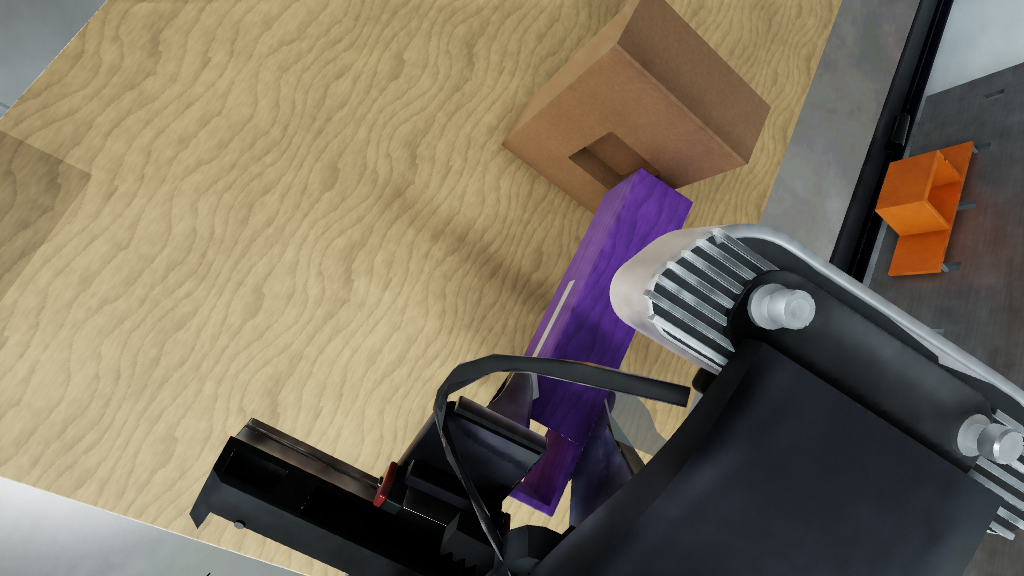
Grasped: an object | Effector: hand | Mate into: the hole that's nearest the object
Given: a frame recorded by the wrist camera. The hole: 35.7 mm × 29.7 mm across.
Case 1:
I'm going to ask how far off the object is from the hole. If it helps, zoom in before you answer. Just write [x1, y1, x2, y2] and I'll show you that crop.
[440, 10, 860, 430]
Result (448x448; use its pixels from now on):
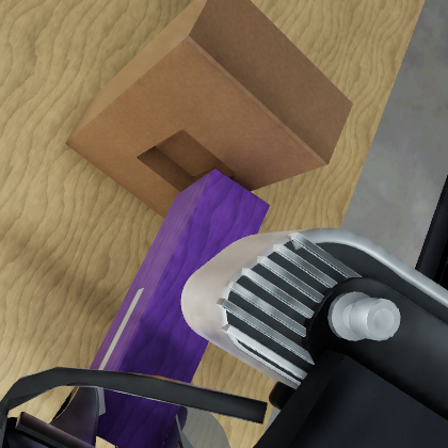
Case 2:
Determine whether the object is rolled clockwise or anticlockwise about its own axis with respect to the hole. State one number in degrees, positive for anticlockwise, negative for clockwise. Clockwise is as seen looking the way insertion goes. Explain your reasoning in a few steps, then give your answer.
Across its leading end, its midline runs from [194, 181] to [247, 216]
Matched to the hole, that would run from [197, 180] to [243, 217]
So it's rolled about 9° anticlockwise
=> 9
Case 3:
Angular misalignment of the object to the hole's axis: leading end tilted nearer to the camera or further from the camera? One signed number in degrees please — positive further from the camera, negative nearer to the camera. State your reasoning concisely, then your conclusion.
If it were straight, the object would be seen about 59° from end-on
It's seen about 60° from end-on
Its back end leans 60 - 59 = 1° further from the camera, so its leading end points nearer to the camera
=> -1
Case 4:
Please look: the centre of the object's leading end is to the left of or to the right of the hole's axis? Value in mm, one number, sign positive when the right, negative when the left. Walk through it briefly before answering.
Leading end at [221, 199], hole at [183, 165]
Gap along the axis ≈ 5.3 mm
Pushed straight in, it lands at [225, 189]
Its miss has a component of 48.5 px to the right
Scale that way ≈ 2.35 px/mm
Offset = 48.5 / 2.35 = 20.6 mm
=> 20.6
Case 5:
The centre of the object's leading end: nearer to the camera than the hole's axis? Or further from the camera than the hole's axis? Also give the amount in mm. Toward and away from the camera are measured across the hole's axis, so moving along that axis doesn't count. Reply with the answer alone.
3.9 mm further
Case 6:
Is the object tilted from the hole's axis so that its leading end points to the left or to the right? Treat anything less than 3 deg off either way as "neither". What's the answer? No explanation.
neither
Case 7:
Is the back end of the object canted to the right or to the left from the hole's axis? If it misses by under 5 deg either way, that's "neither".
neither
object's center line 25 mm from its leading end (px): [197, 248]
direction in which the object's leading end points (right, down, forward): [0.46, -0.86, 0.24]
